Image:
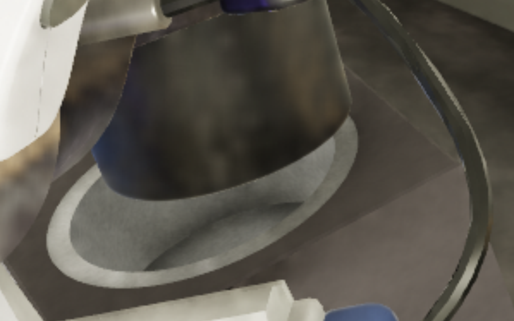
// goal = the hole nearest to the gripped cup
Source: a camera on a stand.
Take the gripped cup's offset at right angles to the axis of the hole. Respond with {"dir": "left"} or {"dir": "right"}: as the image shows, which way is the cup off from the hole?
{"dir": "right"}

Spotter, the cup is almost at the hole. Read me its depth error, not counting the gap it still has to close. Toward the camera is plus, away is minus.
-5.1 mm

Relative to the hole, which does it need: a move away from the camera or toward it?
toward

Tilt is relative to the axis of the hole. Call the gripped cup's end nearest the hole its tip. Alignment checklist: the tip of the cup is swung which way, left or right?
left

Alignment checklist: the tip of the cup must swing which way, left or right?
right

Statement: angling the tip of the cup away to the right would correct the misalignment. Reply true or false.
true

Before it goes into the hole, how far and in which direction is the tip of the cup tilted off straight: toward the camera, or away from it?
8° toward the camera
